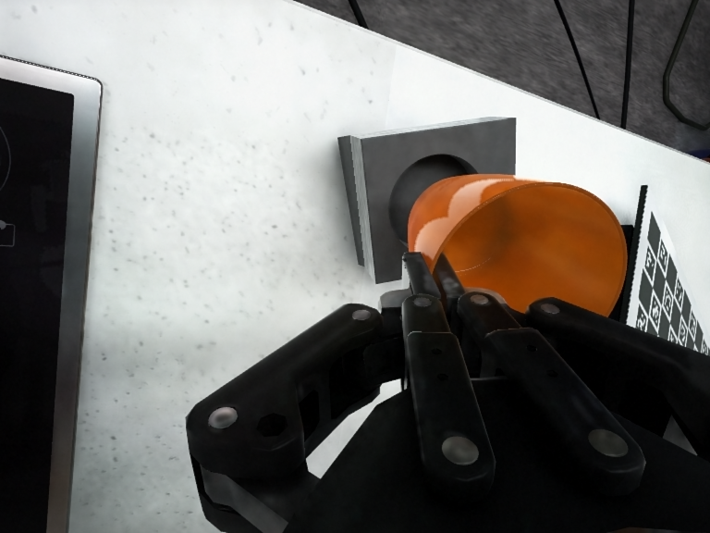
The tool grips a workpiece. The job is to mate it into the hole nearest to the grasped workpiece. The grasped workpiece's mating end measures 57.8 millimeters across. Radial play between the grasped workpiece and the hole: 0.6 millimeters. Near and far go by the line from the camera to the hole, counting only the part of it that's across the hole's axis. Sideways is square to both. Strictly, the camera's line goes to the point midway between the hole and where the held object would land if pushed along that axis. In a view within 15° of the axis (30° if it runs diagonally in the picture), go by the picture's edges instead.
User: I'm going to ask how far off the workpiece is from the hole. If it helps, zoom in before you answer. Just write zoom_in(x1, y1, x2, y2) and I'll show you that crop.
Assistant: zoom_in(320, 100, 560, 340)
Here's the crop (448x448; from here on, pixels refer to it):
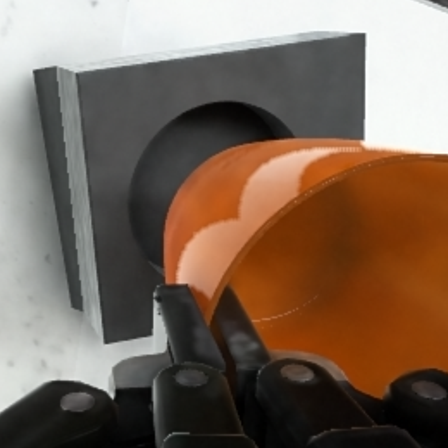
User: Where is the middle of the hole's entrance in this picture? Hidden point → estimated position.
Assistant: (220, 198)
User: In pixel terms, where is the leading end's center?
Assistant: (247, 229)
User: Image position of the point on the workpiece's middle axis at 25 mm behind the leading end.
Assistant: (281, 259)
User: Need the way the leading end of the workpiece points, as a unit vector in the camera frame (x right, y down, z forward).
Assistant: [-0.15, -0.39, 0.91]
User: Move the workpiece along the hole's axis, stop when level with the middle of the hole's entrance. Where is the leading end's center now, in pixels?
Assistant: (214, 208)
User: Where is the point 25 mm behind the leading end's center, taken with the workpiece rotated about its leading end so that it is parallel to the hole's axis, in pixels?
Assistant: (285, 252)
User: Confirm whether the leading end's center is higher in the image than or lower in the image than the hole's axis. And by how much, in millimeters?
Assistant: 4 mm lower
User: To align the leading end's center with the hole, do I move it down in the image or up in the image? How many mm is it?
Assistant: 4 mm up
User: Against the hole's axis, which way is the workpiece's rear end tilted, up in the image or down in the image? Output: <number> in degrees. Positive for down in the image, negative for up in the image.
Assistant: 4
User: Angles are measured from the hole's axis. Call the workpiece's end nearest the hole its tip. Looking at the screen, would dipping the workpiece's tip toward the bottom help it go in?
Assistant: Yes
